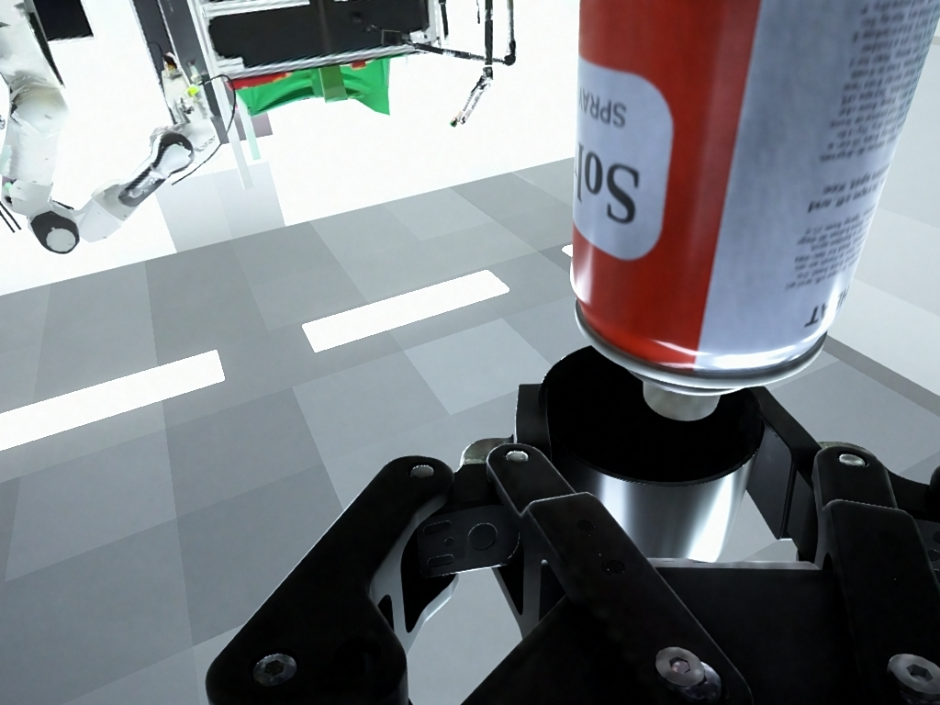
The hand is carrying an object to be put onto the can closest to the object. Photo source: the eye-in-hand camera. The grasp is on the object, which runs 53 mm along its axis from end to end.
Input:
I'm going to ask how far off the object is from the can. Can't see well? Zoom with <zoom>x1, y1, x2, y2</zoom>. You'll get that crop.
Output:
<zoom>460, 280, 770, 590</zoom>
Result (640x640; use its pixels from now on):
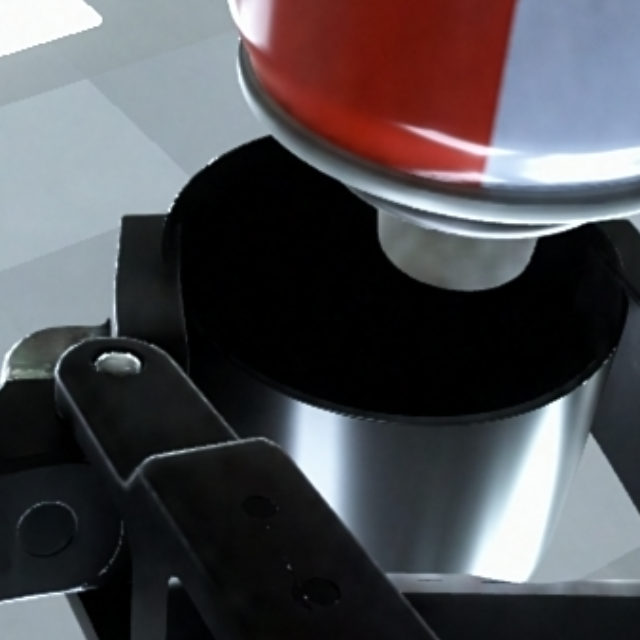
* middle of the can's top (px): x=453, y=245
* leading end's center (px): x=386, y=251
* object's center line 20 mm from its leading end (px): x=367, y=370
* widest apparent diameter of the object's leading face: 472 px
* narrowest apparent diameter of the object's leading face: 293 px
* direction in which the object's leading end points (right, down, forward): [-0.05, -0.80, -0.59]
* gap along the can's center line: 2 mm
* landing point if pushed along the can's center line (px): x=388, y=235
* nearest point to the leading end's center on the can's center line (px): x=450, y=261
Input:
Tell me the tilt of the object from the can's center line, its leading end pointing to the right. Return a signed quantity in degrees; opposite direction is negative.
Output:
1
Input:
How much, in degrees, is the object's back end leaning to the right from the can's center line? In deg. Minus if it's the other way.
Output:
-1
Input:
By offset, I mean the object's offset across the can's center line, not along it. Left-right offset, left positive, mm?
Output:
7 mm
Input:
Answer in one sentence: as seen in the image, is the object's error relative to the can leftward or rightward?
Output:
Its error is leftward.
